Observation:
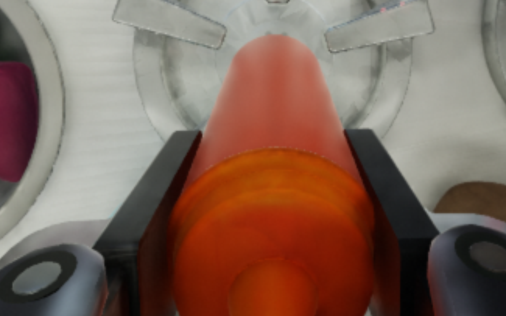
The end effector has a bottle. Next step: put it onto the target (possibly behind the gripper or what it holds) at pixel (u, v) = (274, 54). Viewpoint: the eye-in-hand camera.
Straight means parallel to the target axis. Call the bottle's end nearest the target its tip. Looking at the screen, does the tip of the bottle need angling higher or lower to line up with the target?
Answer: Lower
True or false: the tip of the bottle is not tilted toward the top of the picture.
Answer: False
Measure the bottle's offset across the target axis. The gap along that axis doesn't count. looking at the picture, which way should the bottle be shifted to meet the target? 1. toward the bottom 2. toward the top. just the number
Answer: 2
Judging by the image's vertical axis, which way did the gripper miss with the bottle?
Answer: Down
